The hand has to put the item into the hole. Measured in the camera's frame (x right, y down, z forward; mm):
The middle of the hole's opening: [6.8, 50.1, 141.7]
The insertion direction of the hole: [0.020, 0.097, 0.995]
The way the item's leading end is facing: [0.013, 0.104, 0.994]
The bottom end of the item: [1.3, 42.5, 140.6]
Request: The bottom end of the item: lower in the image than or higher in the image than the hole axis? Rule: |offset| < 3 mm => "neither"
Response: higher
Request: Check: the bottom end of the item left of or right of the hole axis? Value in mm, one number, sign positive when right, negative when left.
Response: -5
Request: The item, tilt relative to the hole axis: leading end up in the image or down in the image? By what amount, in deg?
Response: 0 degrees
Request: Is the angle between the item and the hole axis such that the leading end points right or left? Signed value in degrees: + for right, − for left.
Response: 0
